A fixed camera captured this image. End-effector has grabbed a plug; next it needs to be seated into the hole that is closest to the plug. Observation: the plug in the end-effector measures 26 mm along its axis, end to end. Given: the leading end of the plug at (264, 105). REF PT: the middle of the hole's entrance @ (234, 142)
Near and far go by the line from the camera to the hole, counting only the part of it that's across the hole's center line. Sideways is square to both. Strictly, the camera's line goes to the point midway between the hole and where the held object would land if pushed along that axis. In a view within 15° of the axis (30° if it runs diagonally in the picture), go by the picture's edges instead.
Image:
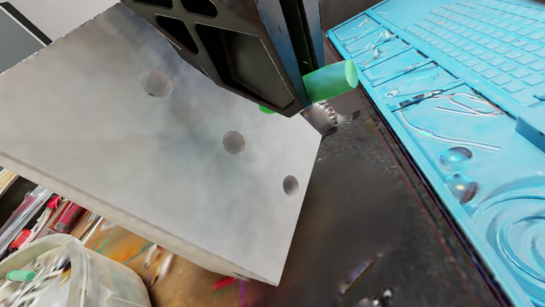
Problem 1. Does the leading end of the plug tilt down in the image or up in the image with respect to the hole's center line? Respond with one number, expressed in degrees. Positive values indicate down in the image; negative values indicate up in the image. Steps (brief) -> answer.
Leading end at (264, 105)
20 mm back along its center line: (324, 84)
If it were straight, that would be at (318, 68)
The difference has a component of 16.0 px down in the image
At about 4.6 px/mm, that's 16.0 / 4.6 = 3.5 mm
Its tail end leans asin(3.5 / 20) = 10° that way, so its leading end points up in the image
=> -10
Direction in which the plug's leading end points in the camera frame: [-0.69, 0.08, 0.72]
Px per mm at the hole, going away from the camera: 2.3
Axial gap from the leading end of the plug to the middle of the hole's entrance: 23.0 mm
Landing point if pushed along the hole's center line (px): (227, 130)
